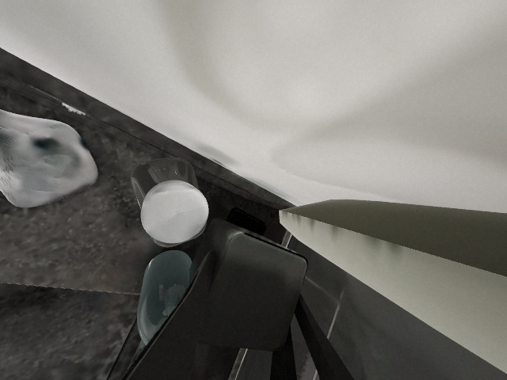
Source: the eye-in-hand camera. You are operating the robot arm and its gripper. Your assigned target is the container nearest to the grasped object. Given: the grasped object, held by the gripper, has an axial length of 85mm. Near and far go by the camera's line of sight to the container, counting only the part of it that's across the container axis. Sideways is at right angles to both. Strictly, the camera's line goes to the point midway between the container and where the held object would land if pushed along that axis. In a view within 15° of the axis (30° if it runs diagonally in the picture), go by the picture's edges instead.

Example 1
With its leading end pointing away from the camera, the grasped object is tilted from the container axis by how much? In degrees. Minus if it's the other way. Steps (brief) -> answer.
Leading end at (228, 253)
50 mm back along its center line: (242, 271)
If it were straight, that would be at (247, 279)
The difference has a component of 8.2 px closer to the camera
At about 0.88 px/mm, that's 8.2 / 0.88 = 9.3 mm
Its rear end leans asin(9.3 / 50) = 11° that way, so its leading end points farther from the camera
Answer: +11

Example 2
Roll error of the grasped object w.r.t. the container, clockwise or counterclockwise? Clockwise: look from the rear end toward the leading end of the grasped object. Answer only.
counterclockwise
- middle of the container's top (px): (243, 237)
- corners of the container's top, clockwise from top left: (237, 209), (267, 226), (249, 262), (214, 250)
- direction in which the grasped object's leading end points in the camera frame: [-0.40, 0.06, 0.92]
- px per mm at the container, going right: 0.7

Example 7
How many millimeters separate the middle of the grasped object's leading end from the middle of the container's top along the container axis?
Unclear at this size: roughly 27 to 51 mm. A closer look would settle it.
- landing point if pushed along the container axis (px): (220, 243)
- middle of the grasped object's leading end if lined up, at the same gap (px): (254, 246)
